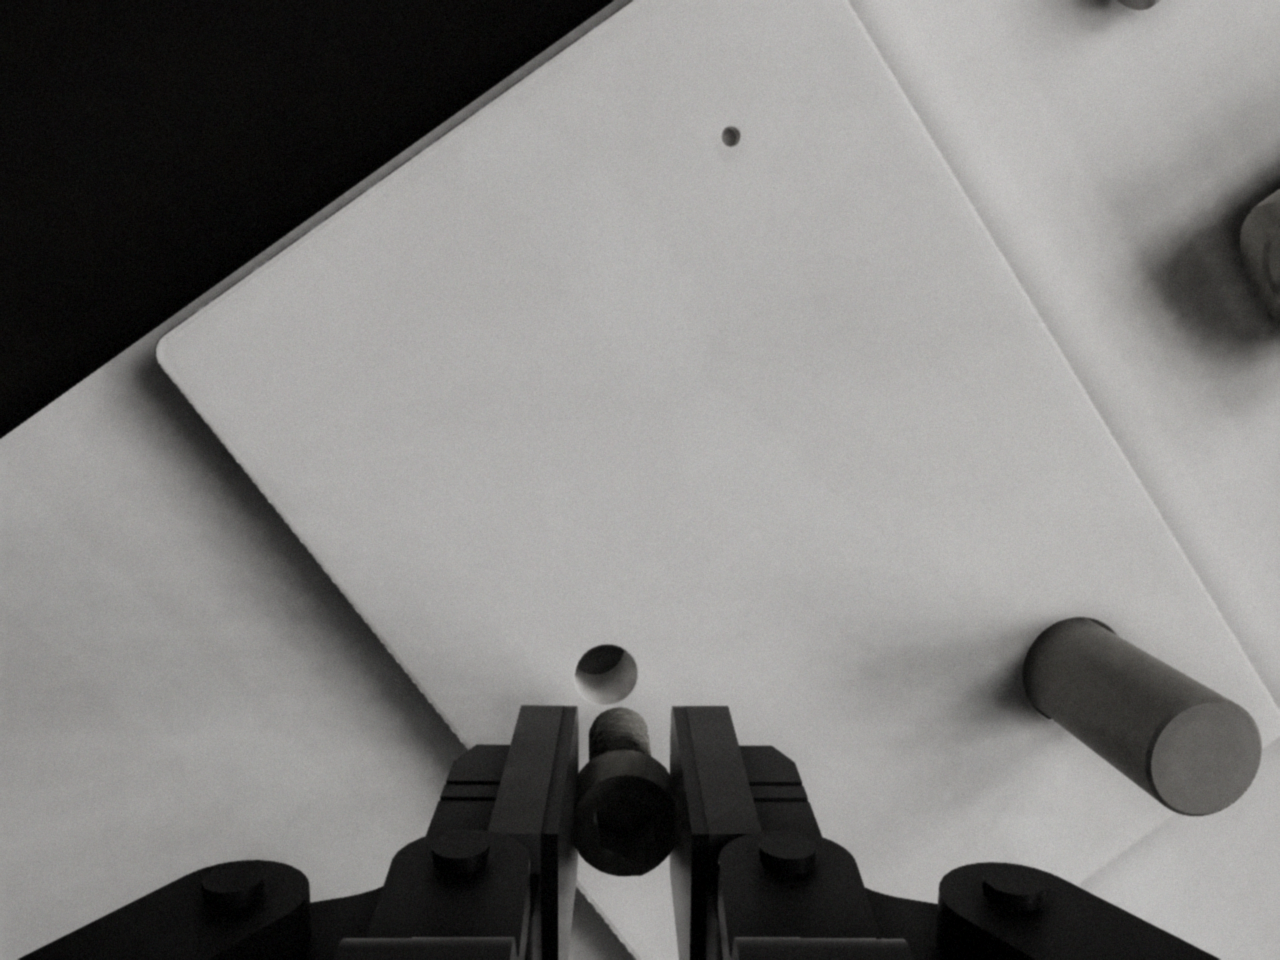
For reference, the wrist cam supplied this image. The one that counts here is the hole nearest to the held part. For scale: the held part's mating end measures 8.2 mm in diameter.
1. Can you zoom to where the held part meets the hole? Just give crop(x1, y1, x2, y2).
crop(490, 560, 790, 860)
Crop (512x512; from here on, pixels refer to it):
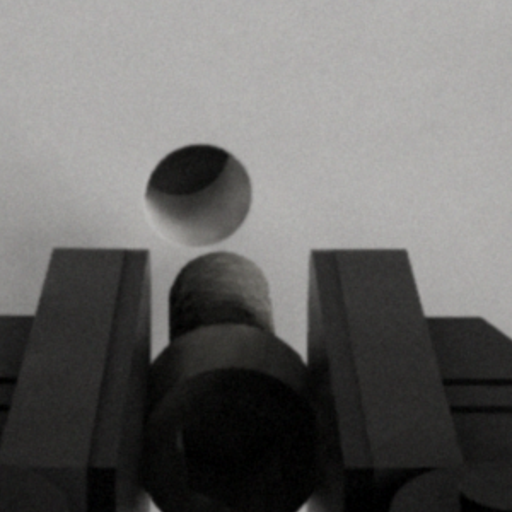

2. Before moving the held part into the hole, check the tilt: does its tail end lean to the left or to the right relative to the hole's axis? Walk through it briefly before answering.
Leading end at (219, 299)
20 mm back along its center line: (227, 404)
If it were straight, that would be at (254, 401)
The difference has a component of 26.5 px to the left
At about 14.05 px/mm, that's 26.5 / 14.05 = 1.9 mm
Its tail end leans asin(1.9 / 20) = 5° that way, so its leading end points to the right
=> Left

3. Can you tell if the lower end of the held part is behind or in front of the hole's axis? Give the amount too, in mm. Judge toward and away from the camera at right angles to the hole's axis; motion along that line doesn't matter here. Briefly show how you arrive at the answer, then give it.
Leading end at (219, 299), hole at (198, 196)
Gap along the axis ≈ 12.4 mm
Pushed straight in, it lands at (201, 247)
Its miss has a component of 48.8 px away from the viewer
Scale that way ≈ 11.05 px/mm
Offset = 48.8 / 11.05 = 4.4 mm
=> 4.4 mm behind

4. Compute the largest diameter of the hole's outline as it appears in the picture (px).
106

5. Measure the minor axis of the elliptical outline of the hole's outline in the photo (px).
98

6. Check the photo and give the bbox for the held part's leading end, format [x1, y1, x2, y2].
[169, 251, 270, 347]

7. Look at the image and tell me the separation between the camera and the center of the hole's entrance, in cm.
18.9 cm

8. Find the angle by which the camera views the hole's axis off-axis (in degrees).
20

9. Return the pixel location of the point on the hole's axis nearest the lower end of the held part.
(215, 245)
